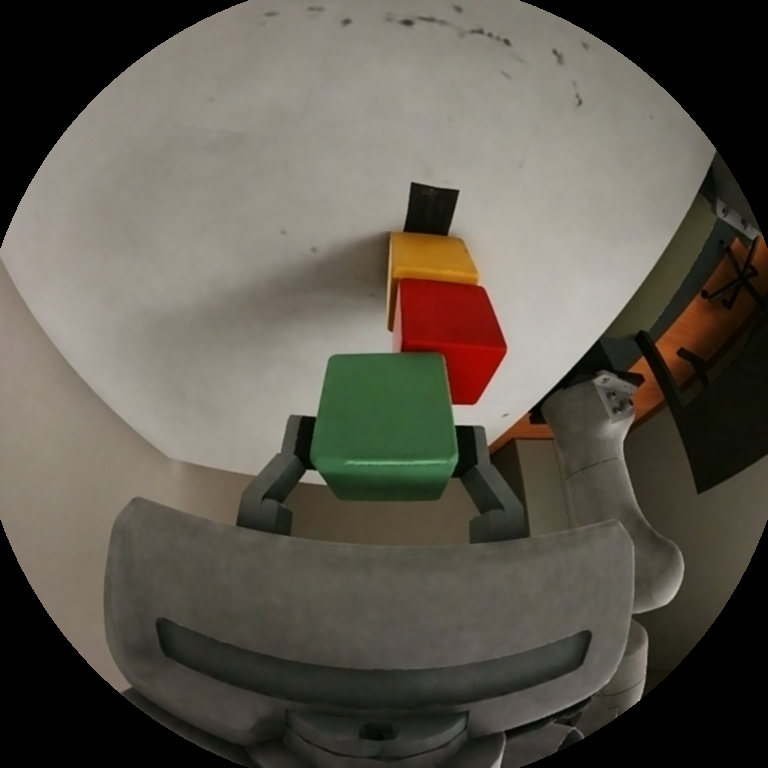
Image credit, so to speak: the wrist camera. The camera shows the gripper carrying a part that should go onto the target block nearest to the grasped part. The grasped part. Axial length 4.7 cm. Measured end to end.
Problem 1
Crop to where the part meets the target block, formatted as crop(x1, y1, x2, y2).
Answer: crop(230, 190, 640, 600)
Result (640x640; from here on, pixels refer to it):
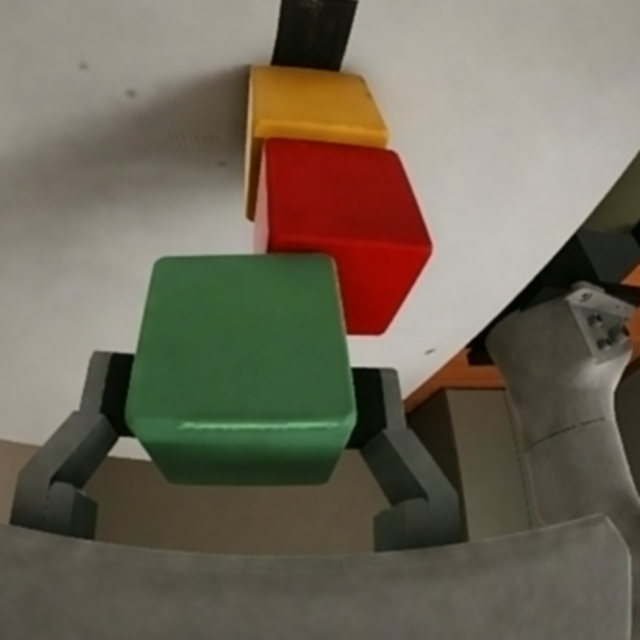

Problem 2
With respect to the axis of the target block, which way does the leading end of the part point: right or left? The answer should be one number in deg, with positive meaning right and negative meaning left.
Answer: 0

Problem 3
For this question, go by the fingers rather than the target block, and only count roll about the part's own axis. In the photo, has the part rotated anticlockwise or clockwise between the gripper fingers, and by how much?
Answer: It has rotated 7° anticlockwise between the fingers.

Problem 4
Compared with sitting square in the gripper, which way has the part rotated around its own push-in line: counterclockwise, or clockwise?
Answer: It has rotated counterclockwise, by 7 degrees.

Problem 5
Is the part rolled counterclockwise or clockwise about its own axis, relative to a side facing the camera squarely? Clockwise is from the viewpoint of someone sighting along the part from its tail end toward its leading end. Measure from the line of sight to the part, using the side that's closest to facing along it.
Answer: counterclockwise

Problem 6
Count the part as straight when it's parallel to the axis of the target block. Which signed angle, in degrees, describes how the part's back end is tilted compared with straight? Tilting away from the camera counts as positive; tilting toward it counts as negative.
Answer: -4°

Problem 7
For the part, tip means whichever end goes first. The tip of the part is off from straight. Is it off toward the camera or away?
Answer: away

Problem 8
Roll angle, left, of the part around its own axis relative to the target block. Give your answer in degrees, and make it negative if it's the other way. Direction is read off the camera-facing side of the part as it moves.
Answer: 6

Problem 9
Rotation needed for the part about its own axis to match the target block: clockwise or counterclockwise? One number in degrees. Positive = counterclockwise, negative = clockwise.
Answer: -6
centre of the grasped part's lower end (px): (246, 308)
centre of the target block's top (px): (337, 296)
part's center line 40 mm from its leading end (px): (244, 434)
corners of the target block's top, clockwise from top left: (268, 236), (437, 249), (384, 338), (253, 334)
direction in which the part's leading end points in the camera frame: [0.02, -0.78, 0.63]
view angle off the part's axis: 52°
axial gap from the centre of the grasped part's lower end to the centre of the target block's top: 2 mm
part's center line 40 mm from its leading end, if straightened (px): (245, 438)
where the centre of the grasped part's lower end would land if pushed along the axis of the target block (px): (246, 301)
